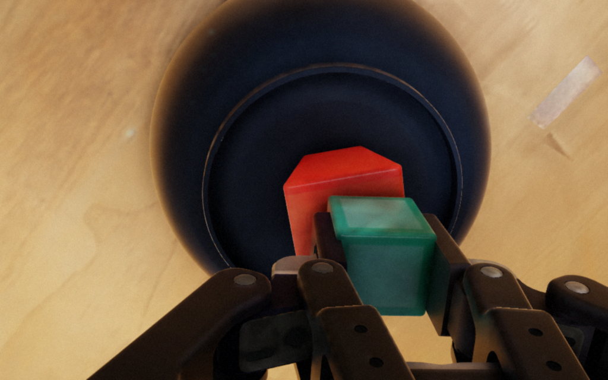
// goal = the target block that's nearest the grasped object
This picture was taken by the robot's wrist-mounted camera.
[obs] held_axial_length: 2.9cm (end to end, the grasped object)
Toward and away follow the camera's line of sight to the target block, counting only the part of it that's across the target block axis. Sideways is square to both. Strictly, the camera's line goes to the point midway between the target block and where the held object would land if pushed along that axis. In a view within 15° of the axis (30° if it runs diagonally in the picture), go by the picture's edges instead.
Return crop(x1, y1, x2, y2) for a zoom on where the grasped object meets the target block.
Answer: crop(170, 80, 470, 380)
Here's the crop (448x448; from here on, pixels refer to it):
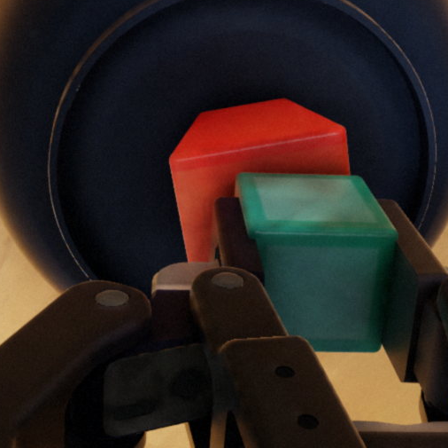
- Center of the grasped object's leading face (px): [293, 228]
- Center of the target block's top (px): [268, 220]
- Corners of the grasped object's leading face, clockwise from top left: [235, 170], [362, 174], [348, 282], [227, 280]
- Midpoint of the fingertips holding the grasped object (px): [298, 236]
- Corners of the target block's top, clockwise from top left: [168, 157], [346, 127], [361, 277], [196, 306]
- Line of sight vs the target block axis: 26°
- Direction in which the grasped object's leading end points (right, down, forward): [-0.05, -0.35, 0.93]
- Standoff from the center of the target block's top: 2.1 mm
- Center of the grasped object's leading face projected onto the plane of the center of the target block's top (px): [292, 224]
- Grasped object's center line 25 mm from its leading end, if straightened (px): [315, 283]

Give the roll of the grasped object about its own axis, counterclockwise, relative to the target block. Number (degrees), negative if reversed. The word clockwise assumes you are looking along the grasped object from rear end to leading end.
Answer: -12

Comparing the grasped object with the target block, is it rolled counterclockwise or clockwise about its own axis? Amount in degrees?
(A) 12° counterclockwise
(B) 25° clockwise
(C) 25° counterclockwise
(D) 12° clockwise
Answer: D

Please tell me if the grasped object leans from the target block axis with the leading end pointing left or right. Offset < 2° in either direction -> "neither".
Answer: neither

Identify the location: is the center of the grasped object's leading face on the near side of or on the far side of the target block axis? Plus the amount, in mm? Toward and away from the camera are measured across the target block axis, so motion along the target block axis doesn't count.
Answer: Far side, 3.1 mm

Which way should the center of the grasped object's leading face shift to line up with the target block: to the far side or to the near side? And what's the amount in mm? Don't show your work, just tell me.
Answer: Near side, 3.1 mm

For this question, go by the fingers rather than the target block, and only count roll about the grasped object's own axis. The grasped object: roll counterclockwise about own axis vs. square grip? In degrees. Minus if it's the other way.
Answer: 1

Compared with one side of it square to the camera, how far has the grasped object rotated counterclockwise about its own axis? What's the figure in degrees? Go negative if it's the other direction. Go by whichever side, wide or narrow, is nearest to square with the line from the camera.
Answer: -24
